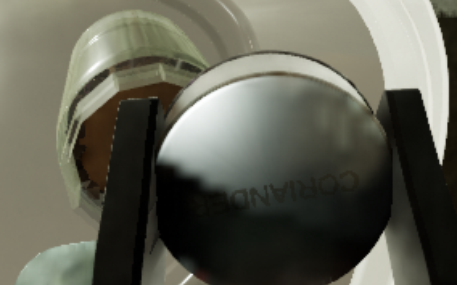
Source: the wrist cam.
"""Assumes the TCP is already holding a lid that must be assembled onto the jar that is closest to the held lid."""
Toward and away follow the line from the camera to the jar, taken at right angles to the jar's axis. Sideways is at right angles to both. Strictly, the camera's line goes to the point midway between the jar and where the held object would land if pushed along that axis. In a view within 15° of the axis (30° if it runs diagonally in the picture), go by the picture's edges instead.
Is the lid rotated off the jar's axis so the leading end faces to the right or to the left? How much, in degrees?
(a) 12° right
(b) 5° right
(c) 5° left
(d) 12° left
a
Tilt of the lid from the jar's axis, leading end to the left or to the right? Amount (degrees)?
12° right
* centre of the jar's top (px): [159, 164]
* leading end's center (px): [269, 159]
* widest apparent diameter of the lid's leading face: 227 px
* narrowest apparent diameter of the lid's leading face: 209 px
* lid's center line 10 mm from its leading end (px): [272, 181]
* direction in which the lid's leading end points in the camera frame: [-0.07, -0.26, 0.96]
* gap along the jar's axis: 9.6 mm
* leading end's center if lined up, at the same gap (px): [164, 184]
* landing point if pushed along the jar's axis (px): [257, 142]
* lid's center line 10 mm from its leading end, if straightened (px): [284, 180]
